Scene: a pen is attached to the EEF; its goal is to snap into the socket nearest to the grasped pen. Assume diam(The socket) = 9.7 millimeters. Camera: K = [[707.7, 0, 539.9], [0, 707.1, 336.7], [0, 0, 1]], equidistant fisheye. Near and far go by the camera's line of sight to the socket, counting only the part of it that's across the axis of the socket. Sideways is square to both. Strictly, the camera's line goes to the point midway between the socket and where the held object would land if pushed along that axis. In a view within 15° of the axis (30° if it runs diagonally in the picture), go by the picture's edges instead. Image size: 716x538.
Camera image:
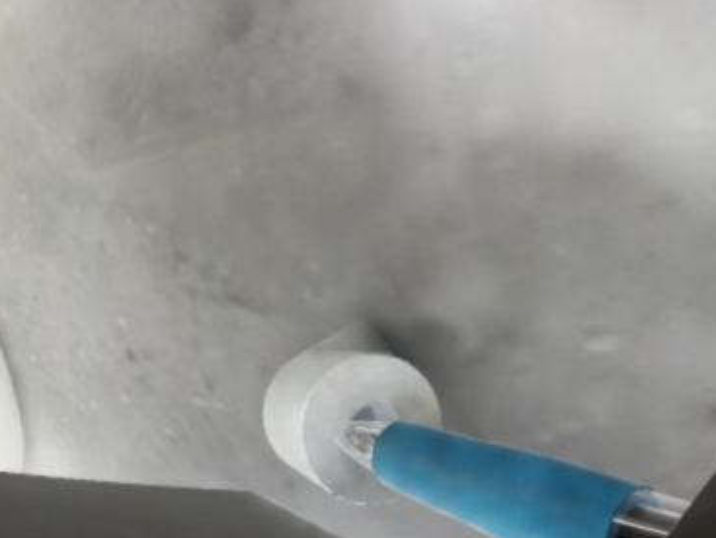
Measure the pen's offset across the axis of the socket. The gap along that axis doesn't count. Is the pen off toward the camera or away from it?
toward
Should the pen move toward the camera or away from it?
away
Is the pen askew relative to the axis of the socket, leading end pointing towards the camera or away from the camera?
Towards
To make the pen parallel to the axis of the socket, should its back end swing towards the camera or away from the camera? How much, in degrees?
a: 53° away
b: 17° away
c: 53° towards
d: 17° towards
d
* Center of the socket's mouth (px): (374,430)
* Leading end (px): (341,432)
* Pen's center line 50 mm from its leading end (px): (601,524)
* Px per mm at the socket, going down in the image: 6.0
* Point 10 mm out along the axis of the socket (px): (397,437)
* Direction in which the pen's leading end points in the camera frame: [-0.76, -0.12, 0.64]
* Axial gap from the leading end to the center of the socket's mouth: 2.0 mm
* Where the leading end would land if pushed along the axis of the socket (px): (337,430)
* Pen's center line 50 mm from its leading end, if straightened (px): (507,494)
